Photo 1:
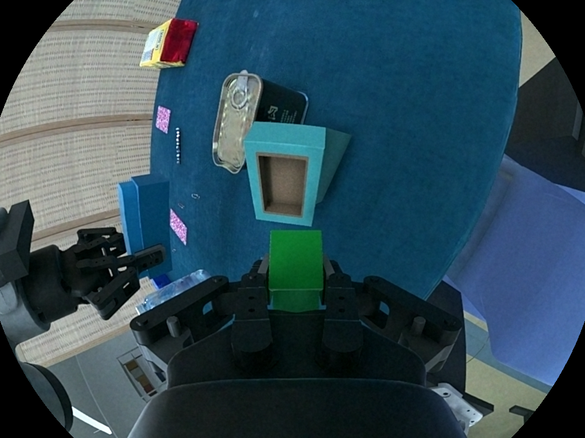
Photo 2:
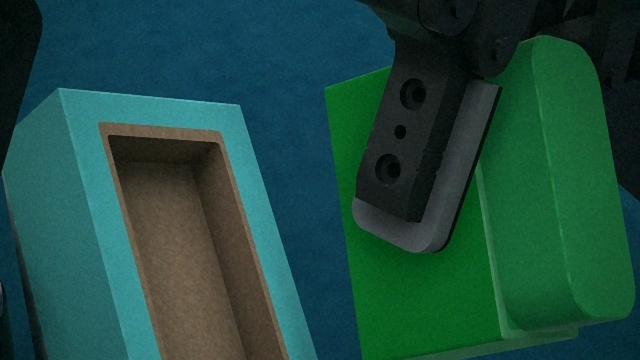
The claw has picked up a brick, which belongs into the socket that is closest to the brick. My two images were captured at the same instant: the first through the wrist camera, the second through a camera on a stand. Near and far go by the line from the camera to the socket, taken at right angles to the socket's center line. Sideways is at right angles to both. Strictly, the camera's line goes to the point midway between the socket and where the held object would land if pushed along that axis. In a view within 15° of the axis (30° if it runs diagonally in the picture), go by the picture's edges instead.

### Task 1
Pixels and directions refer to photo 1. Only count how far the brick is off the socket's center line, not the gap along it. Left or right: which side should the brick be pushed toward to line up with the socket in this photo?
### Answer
left
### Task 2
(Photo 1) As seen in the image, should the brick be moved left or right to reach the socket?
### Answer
Left
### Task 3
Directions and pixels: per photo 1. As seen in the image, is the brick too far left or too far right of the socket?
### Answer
Too far right
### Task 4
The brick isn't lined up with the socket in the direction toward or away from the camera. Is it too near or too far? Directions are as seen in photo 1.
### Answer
Too far
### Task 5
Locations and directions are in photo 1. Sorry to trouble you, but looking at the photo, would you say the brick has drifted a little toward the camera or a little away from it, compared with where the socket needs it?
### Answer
away
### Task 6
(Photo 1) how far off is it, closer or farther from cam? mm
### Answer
farther, 9.2 mm
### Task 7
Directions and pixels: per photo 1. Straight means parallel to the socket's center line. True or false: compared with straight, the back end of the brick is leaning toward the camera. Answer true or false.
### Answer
false
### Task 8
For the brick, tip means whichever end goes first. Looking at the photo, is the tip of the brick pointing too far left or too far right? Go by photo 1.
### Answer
It's pointing too far left.
